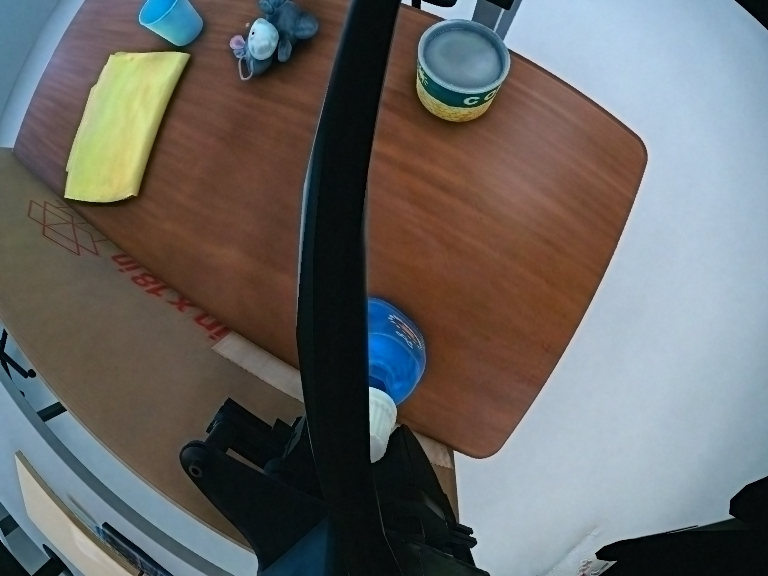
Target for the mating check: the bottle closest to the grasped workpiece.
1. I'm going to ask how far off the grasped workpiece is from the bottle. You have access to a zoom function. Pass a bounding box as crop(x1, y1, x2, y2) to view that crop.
crop(310, 350, 430, 470)
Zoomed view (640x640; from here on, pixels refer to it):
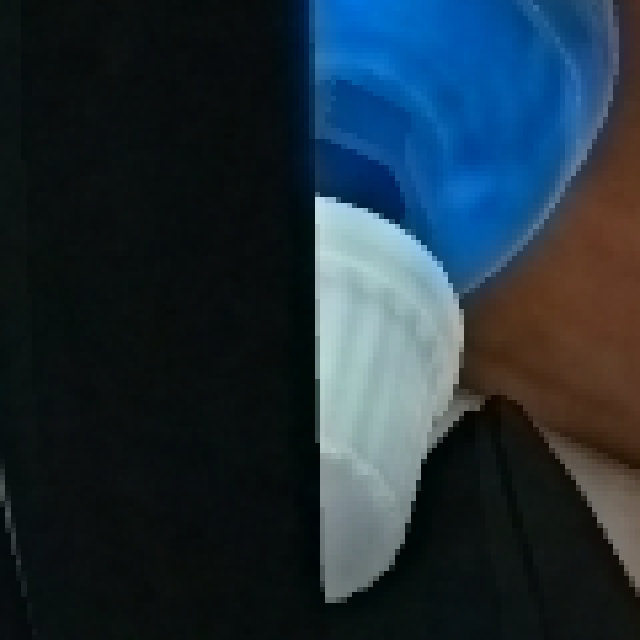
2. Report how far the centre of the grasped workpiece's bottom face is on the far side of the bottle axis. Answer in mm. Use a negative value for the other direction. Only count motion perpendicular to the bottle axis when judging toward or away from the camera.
-1.9
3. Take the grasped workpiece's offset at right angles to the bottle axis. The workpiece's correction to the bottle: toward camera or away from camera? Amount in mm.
Away from camera, 1.9 mm.
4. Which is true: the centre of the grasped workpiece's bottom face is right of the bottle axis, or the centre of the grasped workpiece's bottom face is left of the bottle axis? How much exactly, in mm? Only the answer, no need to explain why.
0.3 mm right
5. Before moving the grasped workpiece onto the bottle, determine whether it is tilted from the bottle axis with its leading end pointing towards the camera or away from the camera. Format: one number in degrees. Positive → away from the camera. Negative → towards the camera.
-15
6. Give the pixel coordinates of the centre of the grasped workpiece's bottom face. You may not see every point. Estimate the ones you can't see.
(303, 312)
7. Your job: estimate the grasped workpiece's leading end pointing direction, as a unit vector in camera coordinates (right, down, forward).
[0.09, -0.36, 0.93]
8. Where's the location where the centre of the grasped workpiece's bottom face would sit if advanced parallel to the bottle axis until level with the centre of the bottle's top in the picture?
(328, 208)
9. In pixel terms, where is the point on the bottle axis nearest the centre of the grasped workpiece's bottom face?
(294, 331)
